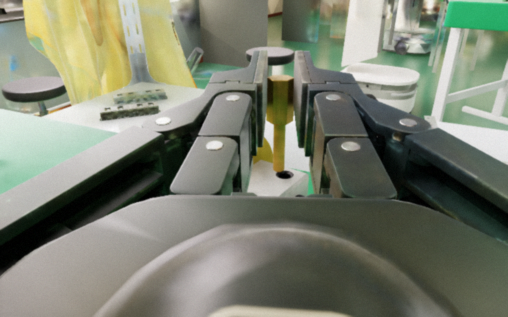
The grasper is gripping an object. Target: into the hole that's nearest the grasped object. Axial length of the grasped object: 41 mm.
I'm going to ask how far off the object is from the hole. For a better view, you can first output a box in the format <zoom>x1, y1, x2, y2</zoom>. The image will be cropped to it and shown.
<zoom>220, 90, 330, 200</zoom>
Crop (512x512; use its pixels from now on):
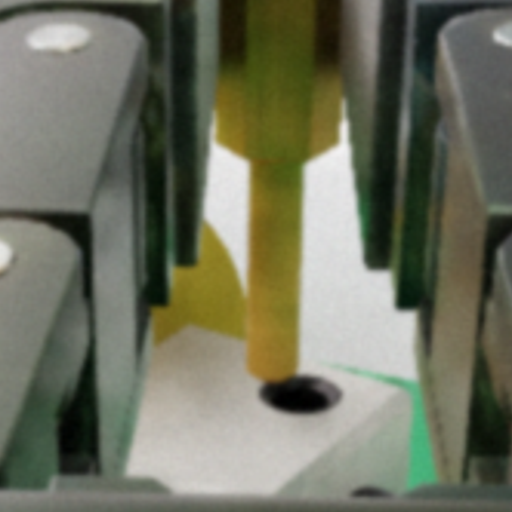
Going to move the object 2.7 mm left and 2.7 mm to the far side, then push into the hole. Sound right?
Not yet. That move goes the wrong way. Move the object 2.7 mm right and 2.7 mm to the far side. Then slide it straight in.
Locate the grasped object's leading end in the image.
(271, 375)
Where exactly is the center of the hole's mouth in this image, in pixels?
(300, 394)
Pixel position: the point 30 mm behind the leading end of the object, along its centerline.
(279, 68)
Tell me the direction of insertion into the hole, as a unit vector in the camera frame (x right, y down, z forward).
[0.01, 0.90, 0.44]
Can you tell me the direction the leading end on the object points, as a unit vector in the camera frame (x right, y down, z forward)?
[0.01, 0.91, 0.41]
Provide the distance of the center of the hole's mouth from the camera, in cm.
17.4 cm
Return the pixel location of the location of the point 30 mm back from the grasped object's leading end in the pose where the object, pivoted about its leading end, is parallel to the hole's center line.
(277, 71)
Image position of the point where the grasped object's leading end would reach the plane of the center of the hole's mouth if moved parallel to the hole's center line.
(271, 406)
